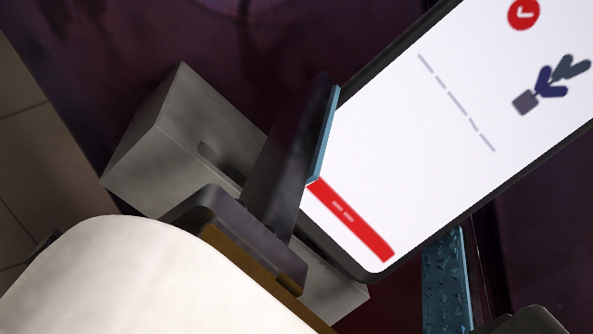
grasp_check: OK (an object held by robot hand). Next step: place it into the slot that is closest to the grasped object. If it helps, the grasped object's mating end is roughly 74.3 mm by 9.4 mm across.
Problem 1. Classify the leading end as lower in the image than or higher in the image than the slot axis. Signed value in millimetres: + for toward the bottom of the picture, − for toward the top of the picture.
21.2
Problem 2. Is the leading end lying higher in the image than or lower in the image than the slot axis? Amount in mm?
21.2 mm lower
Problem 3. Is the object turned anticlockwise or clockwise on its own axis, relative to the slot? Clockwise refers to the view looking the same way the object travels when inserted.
clockwise
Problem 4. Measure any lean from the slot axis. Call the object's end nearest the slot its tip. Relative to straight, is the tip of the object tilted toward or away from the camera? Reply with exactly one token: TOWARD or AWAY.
TOWARD
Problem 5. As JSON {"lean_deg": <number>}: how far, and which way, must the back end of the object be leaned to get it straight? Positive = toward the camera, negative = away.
{"lean_deg": 2}
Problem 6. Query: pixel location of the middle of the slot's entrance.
[267, 201]
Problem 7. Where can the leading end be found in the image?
[307, 234]
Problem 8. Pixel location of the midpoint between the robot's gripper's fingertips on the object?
[383, 172]
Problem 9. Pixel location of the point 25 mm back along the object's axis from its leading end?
[354, 196]
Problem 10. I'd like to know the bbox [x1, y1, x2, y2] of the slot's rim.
[196, 138, 328, 257]
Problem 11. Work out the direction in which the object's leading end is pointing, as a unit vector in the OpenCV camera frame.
[-0.74, 0.63, 0.26]
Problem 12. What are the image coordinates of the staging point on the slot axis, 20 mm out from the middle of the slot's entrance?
[301, 171]
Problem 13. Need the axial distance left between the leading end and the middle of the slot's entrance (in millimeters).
5.7
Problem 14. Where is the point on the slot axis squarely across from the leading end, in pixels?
[276, 192]
